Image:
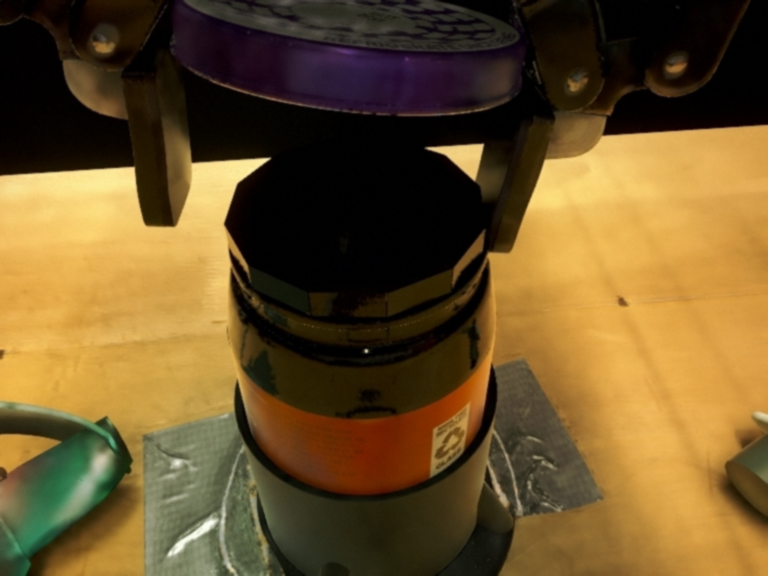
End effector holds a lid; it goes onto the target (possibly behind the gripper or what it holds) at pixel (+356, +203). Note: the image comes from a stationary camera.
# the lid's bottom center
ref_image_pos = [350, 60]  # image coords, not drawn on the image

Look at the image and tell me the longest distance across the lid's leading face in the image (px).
352

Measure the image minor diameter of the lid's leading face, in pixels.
86

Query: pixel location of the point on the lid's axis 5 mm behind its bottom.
[352, 33]

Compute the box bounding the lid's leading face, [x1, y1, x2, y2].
[170, 22, 519, 116]

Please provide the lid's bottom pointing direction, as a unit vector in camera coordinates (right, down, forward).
[-0.12, 0.84, 0.53]

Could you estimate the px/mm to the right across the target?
4.4

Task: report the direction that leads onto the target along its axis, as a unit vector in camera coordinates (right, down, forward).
[0.01, 0.72, 0.70]

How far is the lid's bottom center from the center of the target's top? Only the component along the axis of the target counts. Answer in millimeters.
34 mm

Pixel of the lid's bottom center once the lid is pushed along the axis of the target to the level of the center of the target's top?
[356, 199]

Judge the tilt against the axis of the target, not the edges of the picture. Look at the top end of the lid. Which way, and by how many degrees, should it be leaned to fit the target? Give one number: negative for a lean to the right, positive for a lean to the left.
+8°

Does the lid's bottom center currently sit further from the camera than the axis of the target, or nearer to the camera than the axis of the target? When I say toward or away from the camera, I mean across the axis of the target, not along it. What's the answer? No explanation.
Further

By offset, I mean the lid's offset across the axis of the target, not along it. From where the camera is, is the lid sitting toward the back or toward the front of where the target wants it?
back

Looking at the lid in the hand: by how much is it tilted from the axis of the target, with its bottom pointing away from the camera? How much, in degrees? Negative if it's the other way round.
-11

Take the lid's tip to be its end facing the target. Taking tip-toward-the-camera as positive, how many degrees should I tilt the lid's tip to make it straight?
-11 degrees

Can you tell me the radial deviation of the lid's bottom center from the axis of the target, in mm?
2
